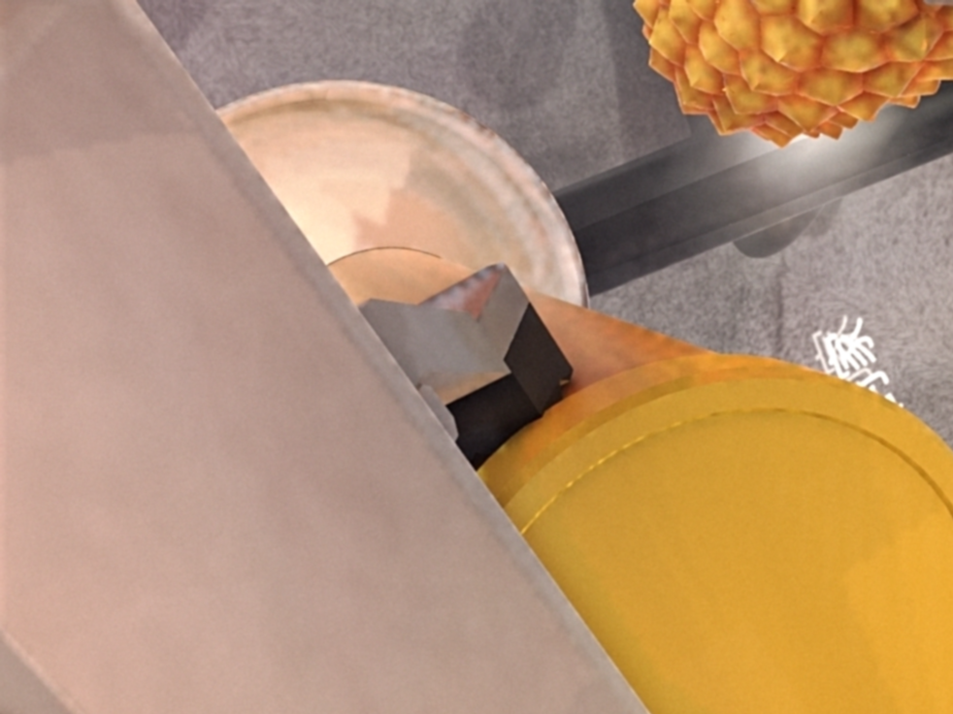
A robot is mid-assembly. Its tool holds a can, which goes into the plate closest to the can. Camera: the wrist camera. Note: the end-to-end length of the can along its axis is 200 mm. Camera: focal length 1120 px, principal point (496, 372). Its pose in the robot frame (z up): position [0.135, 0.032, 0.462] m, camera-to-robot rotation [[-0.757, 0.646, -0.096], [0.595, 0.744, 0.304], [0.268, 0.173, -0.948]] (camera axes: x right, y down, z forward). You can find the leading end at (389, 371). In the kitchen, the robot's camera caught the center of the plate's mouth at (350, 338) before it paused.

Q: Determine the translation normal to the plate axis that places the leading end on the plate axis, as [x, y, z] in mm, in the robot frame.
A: [-0.2, 14.1, 0.0]

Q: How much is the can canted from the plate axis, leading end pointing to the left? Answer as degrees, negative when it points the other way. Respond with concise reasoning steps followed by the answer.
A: Leading end at (389, 371)
50 mm back along its center line: (428, 409)
If it were straight, that would be at (427, 409)
The difference has a component of 1.0 px to the right
At about 4.25 px/mm, that's 1.0 / 4.25 = 0.2 mm
Its tail end leans asin(0.2 / 50) = 0° that way
=> 0

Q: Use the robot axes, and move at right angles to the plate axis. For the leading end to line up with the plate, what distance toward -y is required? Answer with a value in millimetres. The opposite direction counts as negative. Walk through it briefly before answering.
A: Move to the right ≈ 8.9 mm, along [-0.79, 0.62, 0.00]
Move toward the bottom of the picture ≈ 11.0 mm, along [0.62, 0.79, 0.00]
y: 8.9 × 0.62 + 11.0 × 0.79 = 14.2 mm
=> -14.2

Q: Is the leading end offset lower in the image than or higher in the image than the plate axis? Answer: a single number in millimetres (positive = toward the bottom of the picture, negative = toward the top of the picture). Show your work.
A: Leading end at (389, 371), plate at (350, 338)
Gap along the axis ≈ 137.8 mm
Pushed straight in, it lands at (326, 310)
Its miss has a component of 27.9 px toward the top of the picture
Scale that way ≈ 2.53 px/mm
Offset = 27.9 / 2.53 = 11.0 mm
=> -11.0

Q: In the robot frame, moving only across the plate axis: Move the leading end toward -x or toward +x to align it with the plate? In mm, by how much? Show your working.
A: Move to the right ≈ 8.9 mm, along [-0.79, 0.62, 0.00]
Move toward the bottom of the picture ≈ 11.0 mm, along [0.62, 0.79, 0.00]
x: 8.9 × -0.79 + 11.0 × 0.62 = -0.2 mm
=> 0.2 mm -x

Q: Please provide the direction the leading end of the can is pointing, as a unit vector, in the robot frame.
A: [0.00, 0.00, -1.00]

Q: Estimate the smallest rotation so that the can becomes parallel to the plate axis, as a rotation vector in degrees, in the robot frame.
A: [0, 0, 0]

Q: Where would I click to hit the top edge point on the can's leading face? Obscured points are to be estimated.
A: (387, 246)

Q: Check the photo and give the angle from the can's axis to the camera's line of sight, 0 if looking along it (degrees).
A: 14

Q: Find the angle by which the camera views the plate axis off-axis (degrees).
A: 12
